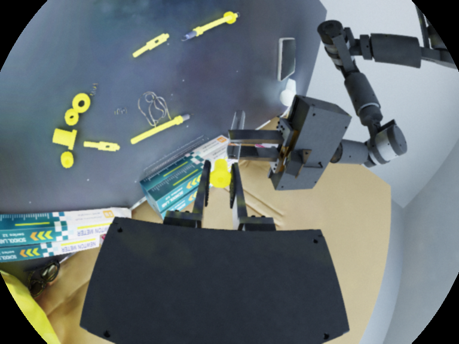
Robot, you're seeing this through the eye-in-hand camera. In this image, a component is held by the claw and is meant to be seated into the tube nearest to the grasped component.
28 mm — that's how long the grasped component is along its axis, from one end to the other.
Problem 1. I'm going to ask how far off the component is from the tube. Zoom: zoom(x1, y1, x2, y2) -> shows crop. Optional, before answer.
zoom(170, 100, 270, 200)
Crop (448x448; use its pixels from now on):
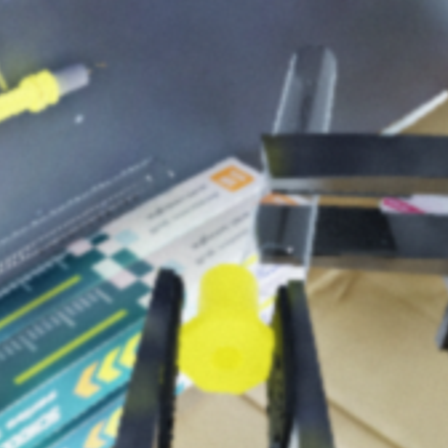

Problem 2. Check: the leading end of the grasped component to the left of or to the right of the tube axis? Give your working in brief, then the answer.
Leading end at [228, 287], tube at [273, 272]
Gap along the axis ≈ 9.4 mm
Pushed straight in, it lands at [234, 265]
Its miss has a component of 39.2 px to the left
Scale that way ≈ 3.64 px/mm
Offset = 39.2 / 3.64 = 10.8 mm
=> left

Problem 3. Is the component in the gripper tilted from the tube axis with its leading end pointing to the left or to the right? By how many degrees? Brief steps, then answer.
Leading end at [228, 287]
20 mm back along its center line: [227, 335]
If it were straight, that would be at [215, 338]
The difference has a component of 10.8 px to the right
At about 4.05 px/mm, that's 10.8 / 4.05 = 2.7 mm
Its back end leans asin(2.7 / 20) = 8° that way, so its leading end points to the left
=> left, 8°

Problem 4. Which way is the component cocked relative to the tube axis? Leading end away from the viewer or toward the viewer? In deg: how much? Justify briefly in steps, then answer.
If it were straight, the component would be seen about 41° from end-on
It's seen about 37° from end-on
Its back end leans 41 - 37 = 4° toward the viewer, so its leading end points away from the viewer
=> away, 4°
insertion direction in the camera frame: [0.13, -0.67, 0.73]
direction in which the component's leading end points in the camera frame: [-0.02, -0.64, 0.77]
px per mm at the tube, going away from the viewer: 2.8
